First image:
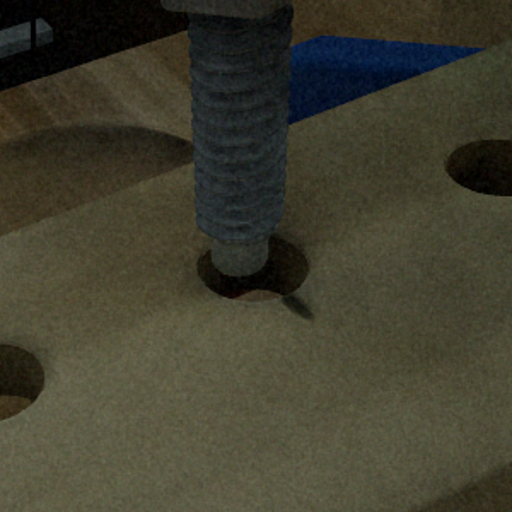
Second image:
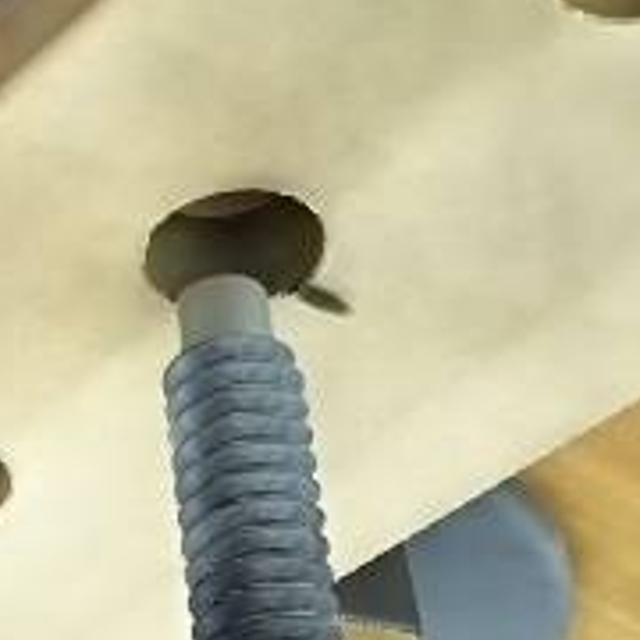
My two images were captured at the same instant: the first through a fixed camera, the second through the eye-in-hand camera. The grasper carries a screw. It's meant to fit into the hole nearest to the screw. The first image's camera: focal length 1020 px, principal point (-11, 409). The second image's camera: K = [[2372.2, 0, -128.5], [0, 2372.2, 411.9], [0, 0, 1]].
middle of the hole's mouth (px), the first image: (253, 265)
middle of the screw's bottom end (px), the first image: (239, 259)
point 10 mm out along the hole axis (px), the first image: (256, 204)
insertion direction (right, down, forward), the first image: [0.15, 0.68, 0.71]
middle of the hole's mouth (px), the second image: (235, 252)
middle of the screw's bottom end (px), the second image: (221, 296)
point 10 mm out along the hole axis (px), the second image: (250, 349)
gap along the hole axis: 2.6 mm
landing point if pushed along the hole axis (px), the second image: (217, 271)
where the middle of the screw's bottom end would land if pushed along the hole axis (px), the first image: (239, 274)
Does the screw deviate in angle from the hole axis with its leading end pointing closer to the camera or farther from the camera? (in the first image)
farther
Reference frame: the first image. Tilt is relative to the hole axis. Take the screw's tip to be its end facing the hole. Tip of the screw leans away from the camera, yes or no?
Yes
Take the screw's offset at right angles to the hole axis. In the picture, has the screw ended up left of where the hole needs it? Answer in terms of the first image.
Yes
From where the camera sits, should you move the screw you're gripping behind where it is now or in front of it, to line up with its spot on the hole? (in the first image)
Behind
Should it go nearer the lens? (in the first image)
No
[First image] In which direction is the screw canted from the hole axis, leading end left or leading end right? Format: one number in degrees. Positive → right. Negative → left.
1
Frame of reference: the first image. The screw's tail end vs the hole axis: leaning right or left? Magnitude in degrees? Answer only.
1° left
